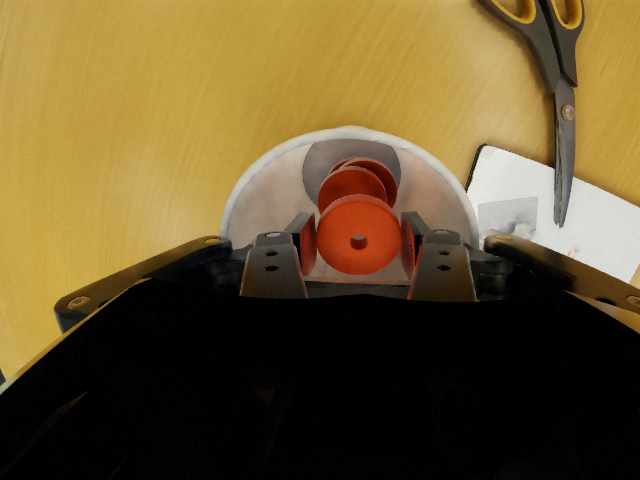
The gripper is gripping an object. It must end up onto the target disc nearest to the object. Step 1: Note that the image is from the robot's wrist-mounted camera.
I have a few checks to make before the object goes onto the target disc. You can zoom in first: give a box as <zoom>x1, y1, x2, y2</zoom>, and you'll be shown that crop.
<zoom>290, 110, 460, 280</zoom>
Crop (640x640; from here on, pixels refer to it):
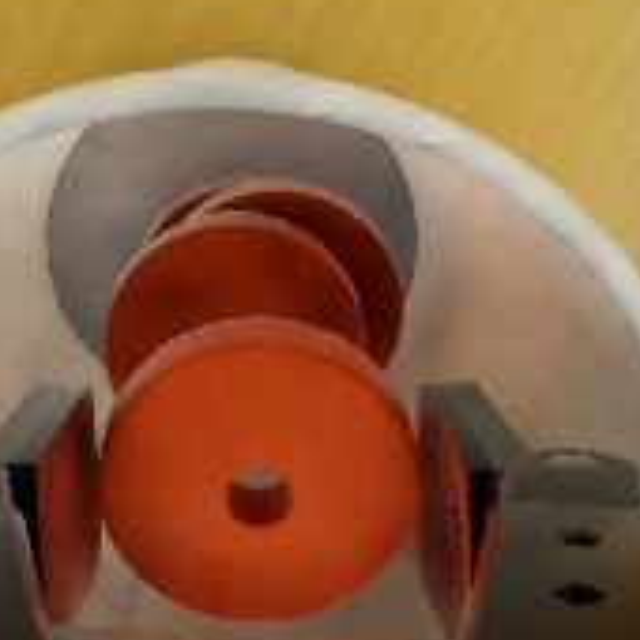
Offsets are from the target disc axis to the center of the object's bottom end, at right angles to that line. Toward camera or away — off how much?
1.8 mm away from the camera.
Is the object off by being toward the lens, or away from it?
Away from the lens, 1.8 mm.
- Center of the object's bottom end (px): (258, 456)
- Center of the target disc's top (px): (235, 356)
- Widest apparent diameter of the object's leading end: 307 px
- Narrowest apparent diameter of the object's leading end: 268 px
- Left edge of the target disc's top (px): (104, 355)
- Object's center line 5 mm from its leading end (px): (258, 477)
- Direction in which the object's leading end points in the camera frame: [0.09, -0.52, 0.85]
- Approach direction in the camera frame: [0.10, -0.47, 0.88]
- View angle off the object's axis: 30°
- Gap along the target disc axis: 27.7 mm
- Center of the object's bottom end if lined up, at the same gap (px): (232, 442)
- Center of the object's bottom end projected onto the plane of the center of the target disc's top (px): (257, 368)
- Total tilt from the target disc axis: 3°
